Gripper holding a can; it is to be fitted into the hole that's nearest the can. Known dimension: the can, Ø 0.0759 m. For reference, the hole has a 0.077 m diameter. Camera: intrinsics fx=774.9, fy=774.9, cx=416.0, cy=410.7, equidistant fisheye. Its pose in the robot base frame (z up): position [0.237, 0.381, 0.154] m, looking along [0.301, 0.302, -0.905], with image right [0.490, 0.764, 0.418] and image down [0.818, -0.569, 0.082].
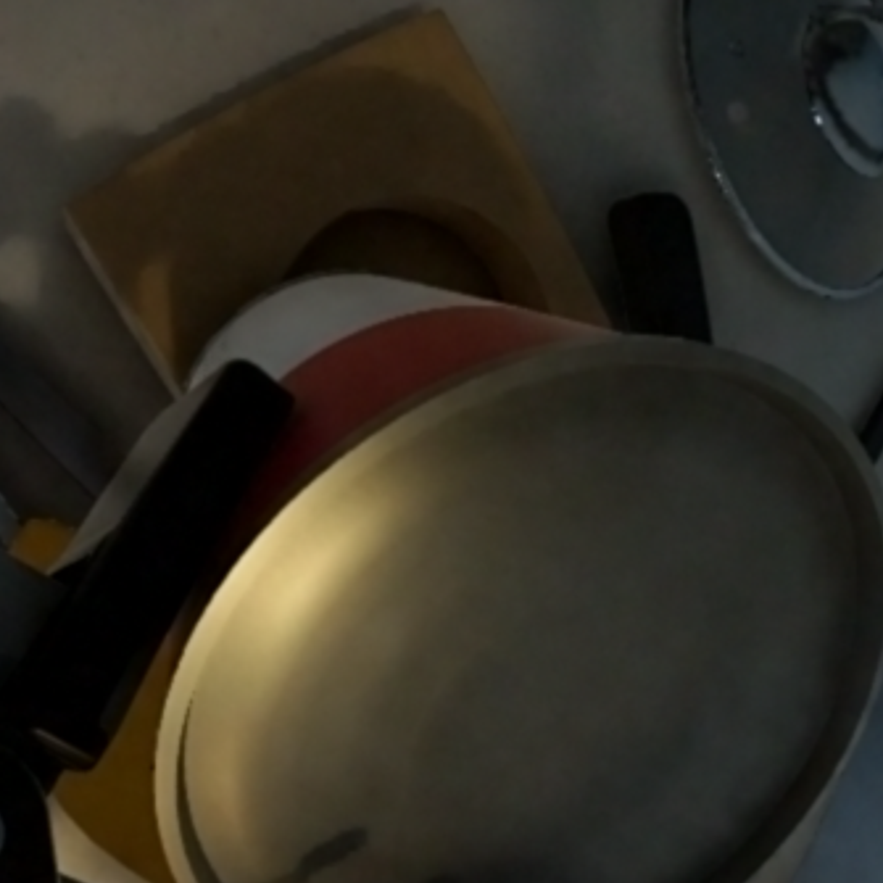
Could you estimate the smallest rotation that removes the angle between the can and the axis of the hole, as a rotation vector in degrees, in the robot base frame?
[-11, -2, 0]
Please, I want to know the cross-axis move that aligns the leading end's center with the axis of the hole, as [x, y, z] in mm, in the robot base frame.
[-4.2, 29.5, 0.0]
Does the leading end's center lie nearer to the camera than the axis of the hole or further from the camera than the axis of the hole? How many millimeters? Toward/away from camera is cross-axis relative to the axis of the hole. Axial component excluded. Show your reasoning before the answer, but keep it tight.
Leading end at (350, 446), hole at (422, 354)
Gap along the axis ≈ 11.6 mm
Pushed straight in, it lands at (333, 439)
Its miss has a component of 73.4 px nearer to the camera
Scale that way ≈ 3.95 px/mm
Offset = 73.4 / 3.95 = 18.6 mm
Final answer: nearer, 18.6 mm
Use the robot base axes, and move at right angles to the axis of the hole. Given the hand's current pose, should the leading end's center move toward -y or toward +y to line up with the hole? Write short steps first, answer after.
Move toward the bottom of the picture ≈ -23.3 mm, along [0.73, -0.69, 0.00]
Move further from the camera ≈ 18.6 mm, along [0.69, 0.73, 0.00]
y: -23.3 × -0.69 + 18.6 × 0.73 = 29.7 mm
Final answer: +y
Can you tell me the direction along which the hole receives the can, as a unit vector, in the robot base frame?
[0.00, 0.00, -1.00]
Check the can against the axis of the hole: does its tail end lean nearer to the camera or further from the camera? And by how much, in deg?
nearer, 7°
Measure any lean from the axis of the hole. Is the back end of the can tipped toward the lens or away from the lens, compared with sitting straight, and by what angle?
Toward the lens, 7°
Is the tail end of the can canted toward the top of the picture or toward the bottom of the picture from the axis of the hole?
down
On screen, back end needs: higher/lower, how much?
Higher, 9°
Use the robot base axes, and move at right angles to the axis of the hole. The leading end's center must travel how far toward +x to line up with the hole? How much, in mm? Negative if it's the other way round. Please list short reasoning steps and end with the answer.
Move toward the bottom of the picture ≈ -23.3 mm, along [0.73, -0.69, 0.00]
Move further from the camera ≈ 18.6 mm, along [0.69, 0.73, 0.00]
x: -23.3 × 0.73 + 18.6 × 0.69 = -4.2 mm
Final answer: -4.2
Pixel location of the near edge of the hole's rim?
(267, 323)
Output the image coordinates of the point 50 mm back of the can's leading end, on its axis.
(412, 528)
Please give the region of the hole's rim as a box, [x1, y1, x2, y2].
[265, 194, 554, 512]
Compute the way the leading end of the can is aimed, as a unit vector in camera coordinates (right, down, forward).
[-0.27, -0.22, 0.94]
